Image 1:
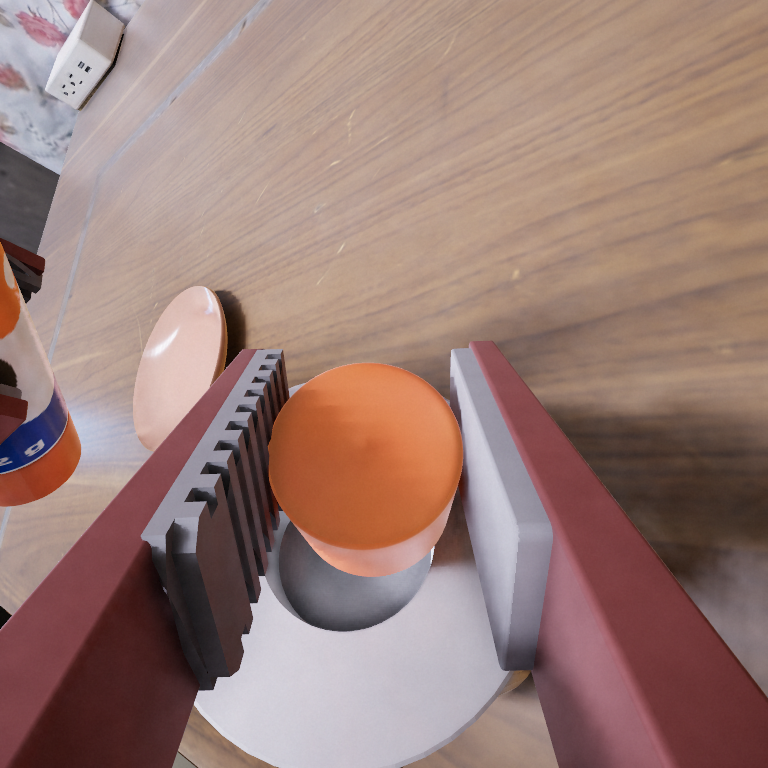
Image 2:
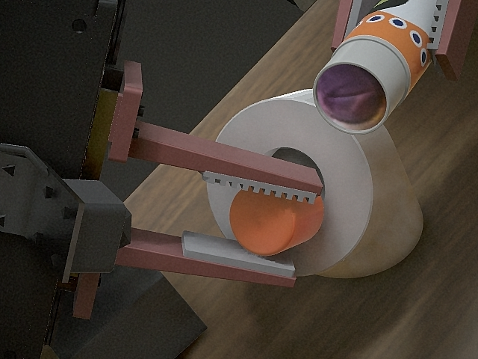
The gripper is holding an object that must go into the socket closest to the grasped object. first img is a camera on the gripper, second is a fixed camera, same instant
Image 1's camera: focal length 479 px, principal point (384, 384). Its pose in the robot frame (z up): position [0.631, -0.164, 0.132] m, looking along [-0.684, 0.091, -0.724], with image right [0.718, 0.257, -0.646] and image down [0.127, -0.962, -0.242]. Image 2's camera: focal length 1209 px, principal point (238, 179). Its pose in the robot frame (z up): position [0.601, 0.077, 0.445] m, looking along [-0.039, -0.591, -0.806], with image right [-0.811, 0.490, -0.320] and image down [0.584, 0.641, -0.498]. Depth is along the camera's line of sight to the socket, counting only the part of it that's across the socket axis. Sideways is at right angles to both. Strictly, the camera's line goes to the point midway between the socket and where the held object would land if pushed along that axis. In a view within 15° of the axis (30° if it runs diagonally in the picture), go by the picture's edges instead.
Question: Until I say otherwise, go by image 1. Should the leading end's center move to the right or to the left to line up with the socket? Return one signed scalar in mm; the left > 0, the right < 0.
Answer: 6

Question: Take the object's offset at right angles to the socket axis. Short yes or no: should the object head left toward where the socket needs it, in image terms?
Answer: Yes

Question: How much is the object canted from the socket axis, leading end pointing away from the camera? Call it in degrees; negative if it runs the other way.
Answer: 3

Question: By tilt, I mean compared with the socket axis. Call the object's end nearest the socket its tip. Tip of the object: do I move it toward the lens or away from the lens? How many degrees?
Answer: Toward the lens, 3°

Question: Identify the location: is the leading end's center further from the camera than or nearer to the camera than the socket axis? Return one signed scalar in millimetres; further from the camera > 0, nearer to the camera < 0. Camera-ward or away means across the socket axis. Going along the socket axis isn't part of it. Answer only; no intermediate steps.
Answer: 4

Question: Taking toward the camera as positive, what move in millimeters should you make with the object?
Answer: 4 mm

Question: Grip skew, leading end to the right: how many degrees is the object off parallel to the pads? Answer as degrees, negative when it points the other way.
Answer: 0
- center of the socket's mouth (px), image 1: (347, 533)
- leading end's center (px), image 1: (373, 495)
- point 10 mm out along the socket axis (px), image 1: (340, 517)
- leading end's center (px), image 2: (290, 207)
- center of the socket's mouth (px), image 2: (286, 188)
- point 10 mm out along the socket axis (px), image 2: (275, 193)
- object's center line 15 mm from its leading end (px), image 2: (272, 215)
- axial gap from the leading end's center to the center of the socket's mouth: 5 mm
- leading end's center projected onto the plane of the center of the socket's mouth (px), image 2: (295, 205)
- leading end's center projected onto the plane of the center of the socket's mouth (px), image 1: (374, 503)

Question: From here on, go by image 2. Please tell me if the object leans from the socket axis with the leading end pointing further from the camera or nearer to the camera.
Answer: nearer

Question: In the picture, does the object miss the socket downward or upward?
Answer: It misses downward in the picture.

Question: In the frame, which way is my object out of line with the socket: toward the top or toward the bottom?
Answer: bottom
